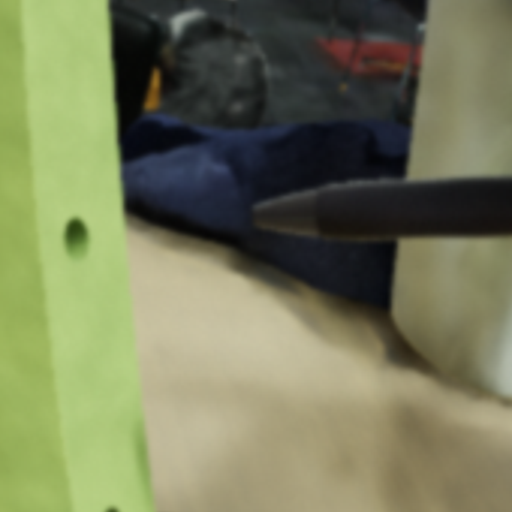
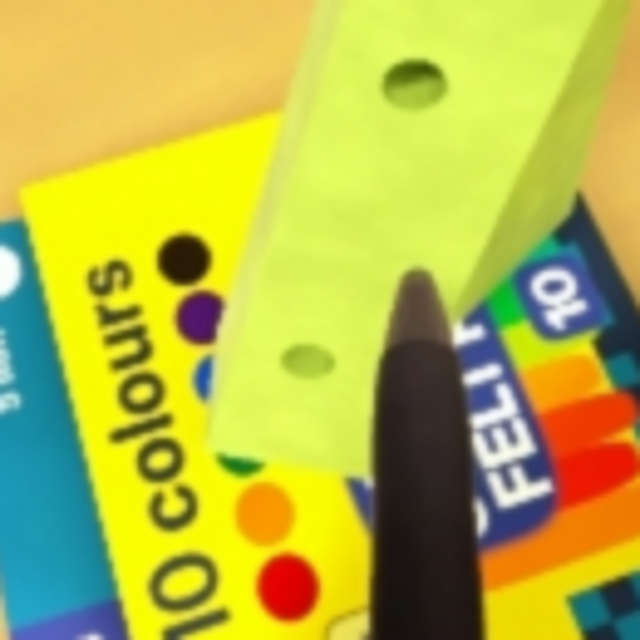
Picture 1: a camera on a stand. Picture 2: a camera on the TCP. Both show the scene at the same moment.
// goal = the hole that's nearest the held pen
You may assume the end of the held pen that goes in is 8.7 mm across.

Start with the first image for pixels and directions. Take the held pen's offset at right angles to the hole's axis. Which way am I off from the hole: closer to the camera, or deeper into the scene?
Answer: Closer to the camera.
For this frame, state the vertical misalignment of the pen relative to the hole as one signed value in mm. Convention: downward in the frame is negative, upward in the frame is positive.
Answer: +3 mm
